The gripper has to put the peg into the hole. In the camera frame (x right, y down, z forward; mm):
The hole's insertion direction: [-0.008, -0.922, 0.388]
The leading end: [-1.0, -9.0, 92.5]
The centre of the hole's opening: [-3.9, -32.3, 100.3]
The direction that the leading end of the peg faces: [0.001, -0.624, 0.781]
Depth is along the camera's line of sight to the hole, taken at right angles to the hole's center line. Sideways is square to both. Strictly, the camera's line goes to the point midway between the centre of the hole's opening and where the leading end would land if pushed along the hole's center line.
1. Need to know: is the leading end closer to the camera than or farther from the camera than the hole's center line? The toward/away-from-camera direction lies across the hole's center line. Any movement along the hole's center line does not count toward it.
Farther
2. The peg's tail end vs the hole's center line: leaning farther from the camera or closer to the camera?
Closer
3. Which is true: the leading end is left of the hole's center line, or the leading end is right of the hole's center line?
Right
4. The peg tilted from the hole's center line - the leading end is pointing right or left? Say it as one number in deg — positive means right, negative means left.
1
